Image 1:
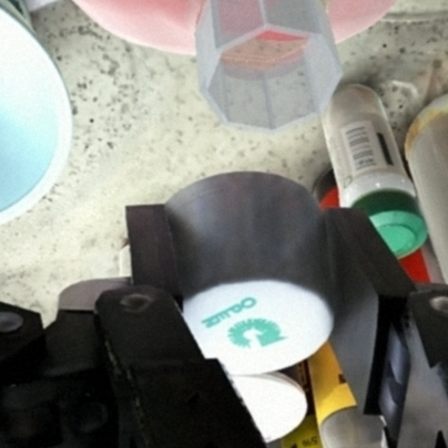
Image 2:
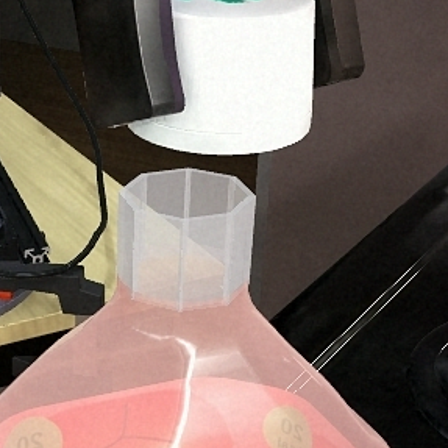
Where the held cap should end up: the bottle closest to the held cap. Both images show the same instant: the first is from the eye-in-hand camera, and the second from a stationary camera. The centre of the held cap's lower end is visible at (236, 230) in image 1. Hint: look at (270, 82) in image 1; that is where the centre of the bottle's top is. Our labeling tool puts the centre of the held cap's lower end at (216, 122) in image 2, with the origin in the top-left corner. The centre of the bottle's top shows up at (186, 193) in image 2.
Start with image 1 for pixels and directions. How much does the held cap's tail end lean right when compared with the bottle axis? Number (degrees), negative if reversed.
1
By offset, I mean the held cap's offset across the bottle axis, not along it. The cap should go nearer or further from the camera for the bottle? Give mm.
Nearer, 16.4 mm.
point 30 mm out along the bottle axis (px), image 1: (289, 191)
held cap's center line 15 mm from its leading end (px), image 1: (245, 292)
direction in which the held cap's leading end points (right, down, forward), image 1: [0.01, -0.73, 0.68]
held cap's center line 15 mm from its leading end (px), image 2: (223, 42)
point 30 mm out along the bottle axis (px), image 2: (192, 50)
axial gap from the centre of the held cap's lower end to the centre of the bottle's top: 22.5 mm
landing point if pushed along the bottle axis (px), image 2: (210, 233)
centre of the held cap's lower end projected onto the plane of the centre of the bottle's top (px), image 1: (228, 151)
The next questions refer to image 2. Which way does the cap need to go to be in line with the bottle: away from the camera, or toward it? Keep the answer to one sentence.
It needs to go away from the camera.
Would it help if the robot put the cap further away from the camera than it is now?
Yes
